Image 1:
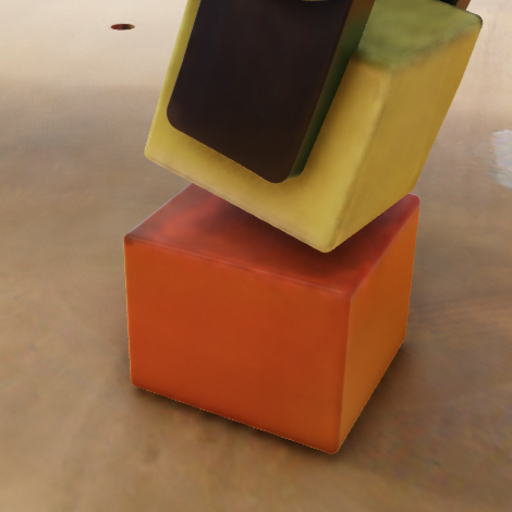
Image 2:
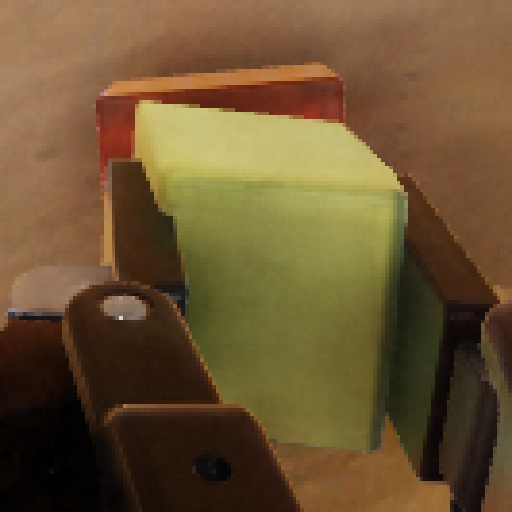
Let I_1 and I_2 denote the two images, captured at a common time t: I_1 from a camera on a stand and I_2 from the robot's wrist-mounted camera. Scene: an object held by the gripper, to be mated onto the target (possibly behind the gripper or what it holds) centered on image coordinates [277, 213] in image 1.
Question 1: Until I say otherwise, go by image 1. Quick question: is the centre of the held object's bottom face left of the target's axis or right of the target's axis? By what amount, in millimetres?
right, 0.3 mm

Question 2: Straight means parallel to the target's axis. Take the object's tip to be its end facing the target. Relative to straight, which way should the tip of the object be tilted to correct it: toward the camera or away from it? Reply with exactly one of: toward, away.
toward

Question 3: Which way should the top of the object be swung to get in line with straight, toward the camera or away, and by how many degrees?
Away from the camera, 4°

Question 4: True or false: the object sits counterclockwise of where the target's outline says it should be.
False.

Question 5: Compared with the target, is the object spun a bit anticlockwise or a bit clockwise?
clockwise

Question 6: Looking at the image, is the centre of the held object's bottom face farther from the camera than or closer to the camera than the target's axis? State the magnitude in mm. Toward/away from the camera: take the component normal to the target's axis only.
farther, 0.4 mm

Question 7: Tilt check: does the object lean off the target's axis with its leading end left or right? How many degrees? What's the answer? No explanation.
left, 11°

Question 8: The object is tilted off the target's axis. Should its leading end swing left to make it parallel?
no
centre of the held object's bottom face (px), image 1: (281, 176)
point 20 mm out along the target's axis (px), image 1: (282, 94)
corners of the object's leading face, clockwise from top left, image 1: (140, 158), (246, 112), (417, 193), (326, 258)
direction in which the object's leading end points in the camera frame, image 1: [-0.16, 0.84, 0.52]
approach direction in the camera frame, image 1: [0.01, 0.89, 0.45]
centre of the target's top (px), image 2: (227, 210)
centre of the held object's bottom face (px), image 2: (232, 219)
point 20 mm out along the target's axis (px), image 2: (231, 238)
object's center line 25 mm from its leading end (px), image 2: (244, 297)
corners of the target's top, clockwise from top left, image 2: (89, 96), (343, 74), (368, 327), (114, 342)
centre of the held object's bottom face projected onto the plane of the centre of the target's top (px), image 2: (230, 211)
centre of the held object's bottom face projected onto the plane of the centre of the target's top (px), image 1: (279, 212)
